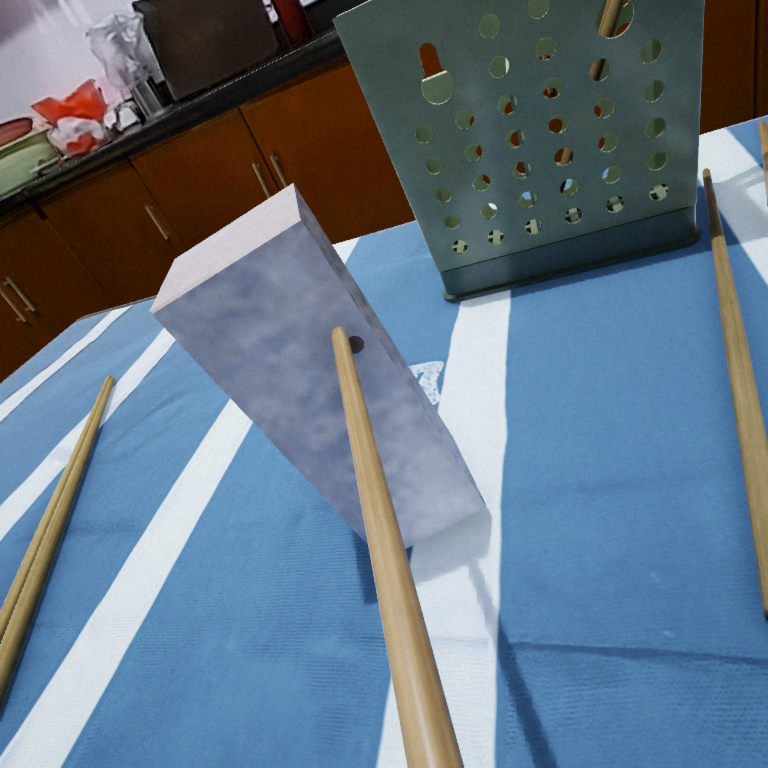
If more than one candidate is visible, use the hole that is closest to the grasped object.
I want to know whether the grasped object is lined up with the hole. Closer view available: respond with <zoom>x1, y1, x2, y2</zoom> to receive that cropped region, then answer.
<zoom>260, 270, 400, 410</zoom>
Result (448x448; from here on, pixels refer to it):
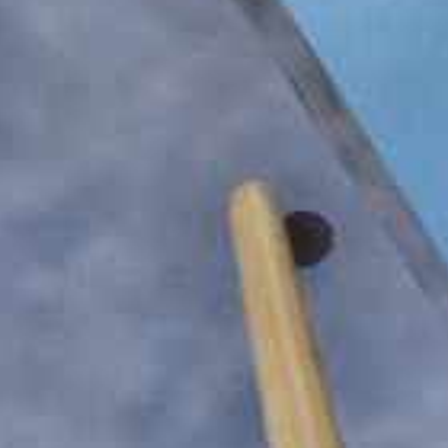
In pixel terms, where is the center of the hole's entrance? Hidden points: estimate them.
(301, 240)
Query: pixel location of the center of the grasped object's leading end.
(250, 195)
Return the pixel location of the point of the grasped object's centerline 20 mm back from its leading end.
(284, 345)
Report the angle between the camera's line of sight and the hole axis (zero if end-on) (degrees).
28.5°
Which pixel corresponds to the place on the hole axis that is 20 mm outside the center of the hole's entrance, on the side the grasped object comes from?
(341, 374)
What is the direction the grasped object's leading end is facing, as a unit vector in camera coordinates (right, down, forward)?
[-0.18, -0.57, 0.80]
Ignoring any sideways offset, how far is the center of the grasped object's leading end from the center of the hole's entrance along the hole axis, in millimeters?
2.8 mm
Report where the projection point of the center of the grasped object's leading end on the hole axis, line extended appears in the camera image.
(306, 256)
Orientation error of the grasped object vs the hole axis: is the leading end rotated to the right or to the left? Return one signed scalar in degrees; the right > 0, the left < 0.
0.9
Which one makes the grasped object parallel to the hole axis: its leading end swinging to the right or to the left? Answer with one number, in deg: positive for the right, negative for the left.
-0.9
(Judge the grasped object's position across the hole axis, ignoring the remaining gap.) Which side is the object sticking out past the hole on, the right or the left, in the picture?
left
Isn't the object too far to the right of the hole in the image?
No
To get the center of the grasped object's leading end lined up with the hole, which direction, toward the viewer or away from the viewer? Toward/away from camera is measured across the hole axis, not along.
Away
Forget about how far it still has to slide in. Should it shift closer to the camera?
No
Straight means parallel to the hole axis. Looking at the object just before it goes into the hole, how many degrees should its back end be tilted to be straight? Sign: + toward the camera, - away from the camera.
+3.2°
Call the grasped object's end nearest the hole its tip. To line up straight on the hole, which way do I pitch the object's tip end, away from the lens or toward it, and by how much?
Away from the lens, 3.2°
